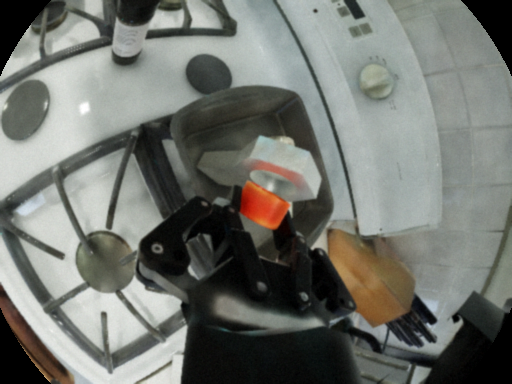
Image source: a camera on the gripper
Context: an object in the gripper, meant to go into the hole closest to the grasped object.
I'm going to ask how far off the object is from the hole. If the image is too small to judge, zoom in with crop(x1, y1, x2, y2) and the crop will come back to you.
crop(230, 140, 330, 240)
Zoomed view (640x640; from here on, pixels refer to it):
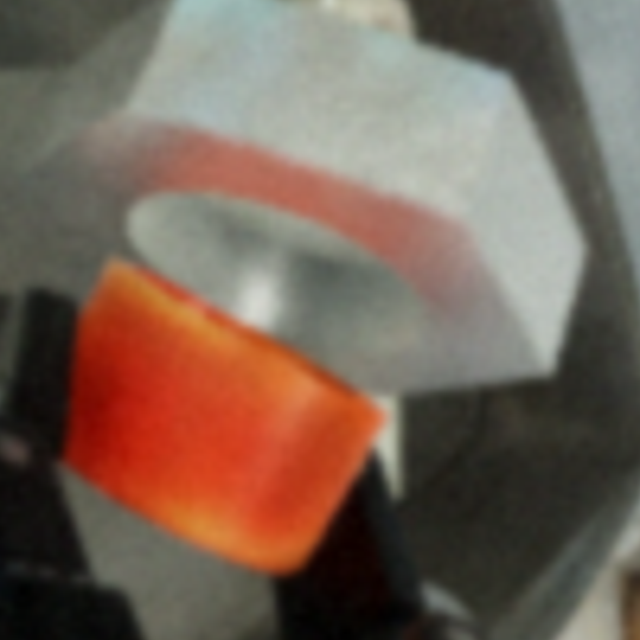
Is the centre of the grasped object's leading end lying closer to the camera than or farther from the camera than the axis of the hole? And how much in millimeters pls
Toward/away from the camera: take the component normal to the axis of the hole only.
Hard to tell from this view: somewhere between 5 mm closer and 6 mm farther. A closer look or another angle would help.
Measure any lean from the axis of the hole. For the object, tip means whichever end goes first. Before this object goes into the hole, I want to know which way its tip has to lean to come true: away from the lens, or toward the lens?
Away from the lens
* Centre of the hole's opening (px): [275, 278]
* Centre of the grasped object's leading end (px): [252, 334]
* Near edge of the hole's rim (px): [300, 216]
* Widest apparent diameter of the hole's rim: 321 px
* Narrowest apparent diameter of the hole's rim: 119 px
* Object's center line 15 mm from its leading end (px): [197, 431]
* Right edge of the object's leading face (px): [390, 412]
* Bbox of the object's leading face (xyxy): [113, 257, 390, 414]
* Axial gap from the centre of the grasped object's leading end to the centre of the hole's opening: 9 mm
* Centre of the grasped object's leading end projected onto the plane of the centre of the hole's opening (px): [274, 276]
